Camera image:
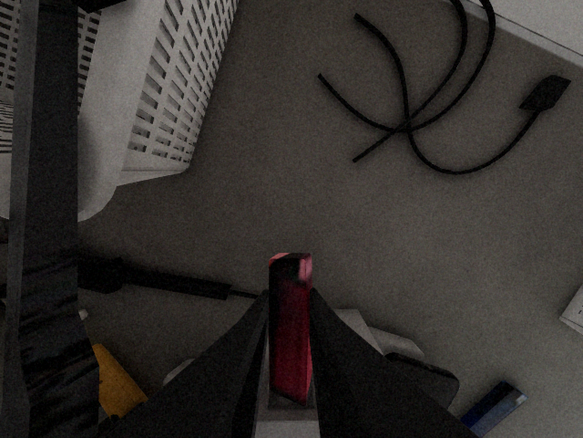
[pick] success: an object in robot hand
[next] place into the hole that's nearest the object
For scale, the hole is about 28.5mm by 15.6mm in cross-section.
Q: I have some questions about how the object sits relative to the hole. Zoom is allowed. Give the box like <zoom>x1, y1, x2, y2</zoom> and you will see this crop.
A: <zoom>150, 238, 350, 438</zoom>
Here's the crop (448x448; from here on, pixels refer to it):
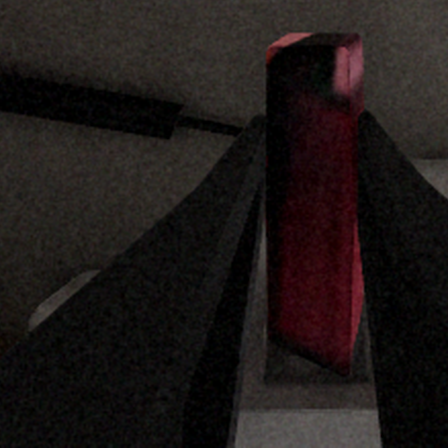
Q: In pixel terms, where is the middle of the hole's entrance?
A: (315, 350)
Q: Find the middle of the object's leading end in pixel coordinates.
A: (314, 343)
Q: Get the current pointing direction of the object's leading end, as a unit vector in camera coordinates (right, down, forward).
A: [0.01, 0.99, 0.14]
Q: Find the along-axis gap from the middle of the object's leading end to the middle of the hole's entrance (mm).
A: 4.6 mm
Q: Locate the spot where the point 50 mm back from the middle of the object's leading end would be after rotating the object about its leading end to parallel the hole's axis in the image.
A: (311, 164)
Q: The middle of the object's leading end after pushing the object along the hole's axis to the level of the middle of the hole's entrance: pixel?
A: (315, 359)
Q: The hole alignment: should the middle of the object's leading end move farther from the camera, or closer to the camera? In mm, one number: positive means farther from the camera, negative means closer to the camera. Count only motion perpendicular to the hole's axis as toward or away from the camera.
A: +2.0
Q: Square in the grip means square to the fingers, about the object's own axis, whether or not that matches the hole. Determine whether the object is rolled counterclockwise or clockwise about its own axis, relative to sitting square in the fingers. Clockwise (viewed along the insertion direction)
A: clockwise
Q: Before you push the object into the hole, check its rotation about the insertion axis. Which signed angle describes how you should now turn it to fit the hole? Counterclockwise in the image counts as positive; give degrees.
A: +24°
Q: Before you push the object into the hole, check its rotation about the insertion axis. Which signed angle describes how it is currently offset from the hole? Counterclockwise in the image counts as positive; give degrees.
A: -24°
